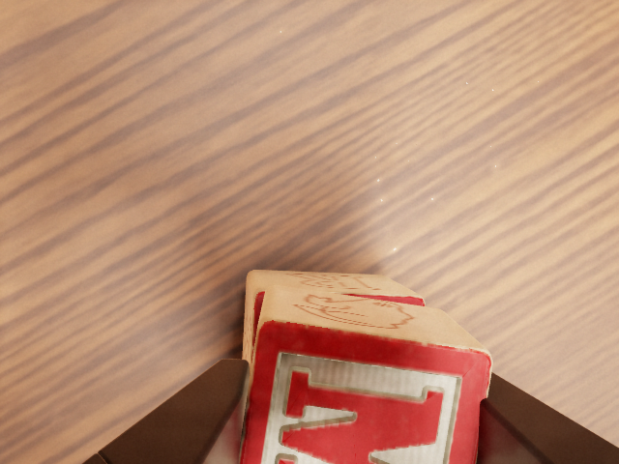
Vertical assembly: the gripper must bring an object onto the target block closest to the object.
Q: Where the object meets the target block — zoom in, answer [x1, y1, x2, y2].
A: [170, 104, 530, 464]
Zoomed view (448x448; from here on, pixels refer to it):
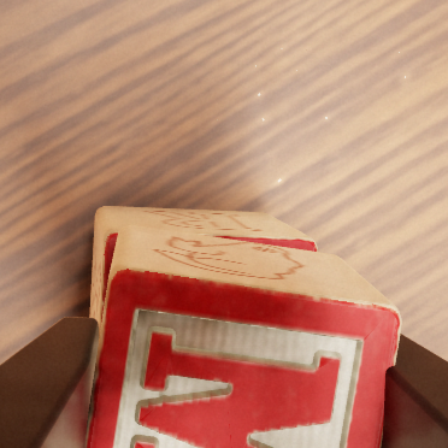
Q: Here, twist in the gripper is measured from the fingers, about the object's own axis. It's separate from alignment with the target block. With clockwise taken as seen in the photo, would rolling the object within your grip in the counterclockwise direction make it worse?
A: No
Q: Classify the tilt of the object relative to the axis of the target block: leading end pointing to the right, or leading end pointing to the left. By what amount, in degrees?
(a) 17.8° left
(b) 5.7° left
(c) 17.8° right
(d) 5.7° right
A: d
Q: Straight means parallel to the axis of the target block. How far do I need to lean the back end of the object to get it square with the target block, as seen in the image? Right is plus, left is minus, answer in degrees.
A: 5.7°
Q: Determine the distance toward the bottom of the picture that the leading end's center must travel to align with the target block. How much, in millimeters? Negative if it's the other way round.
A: +0.2
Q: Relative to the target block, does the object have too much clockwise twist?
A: Yes.
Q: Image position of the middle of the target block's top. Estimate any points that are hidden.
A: (207, 342)
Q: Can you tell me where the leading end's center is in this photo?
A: (215, 349)
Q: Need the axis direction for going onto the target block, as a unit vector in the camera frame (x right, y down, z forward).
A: [-0.13, -0.06, 0.99]
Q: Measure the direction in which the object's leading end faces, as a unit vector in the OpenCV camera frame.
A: [-0.03, -0.07, 1.00]
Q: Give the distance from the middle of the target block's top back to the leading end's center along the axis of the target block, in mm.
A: 4.6
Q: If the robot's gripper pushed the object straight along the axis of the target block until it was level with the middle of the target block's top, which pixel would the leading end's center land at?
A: (209, 340)
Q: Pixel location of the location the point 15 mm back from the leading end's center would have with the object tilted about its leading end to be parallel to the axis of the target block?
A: (236, 383)
